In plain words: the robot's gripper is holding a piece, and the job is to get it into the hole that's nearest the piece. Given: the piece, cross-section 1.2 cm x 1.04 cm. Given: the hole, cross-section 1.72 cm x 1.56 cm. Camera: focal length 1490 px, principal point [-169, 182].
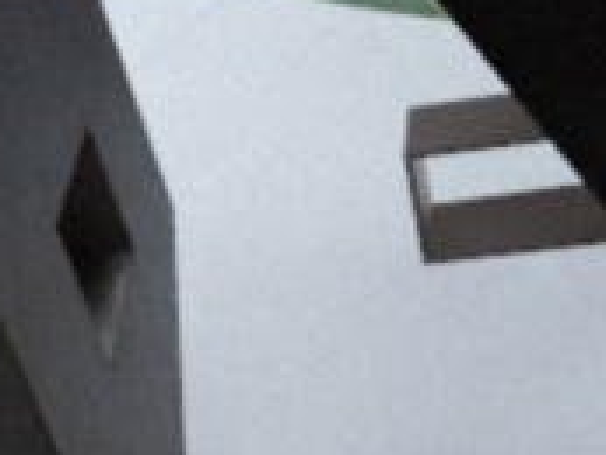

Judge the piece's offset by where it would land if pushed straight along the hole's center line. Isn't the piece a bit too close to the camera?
No

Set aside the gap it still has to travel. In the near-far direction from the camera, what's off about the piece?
It's too far from the camera.

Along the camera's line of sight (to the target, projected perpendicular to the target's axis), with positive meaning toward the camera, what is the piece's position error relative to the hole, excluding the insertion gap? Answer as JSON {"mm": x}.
{"mm": -4.5}
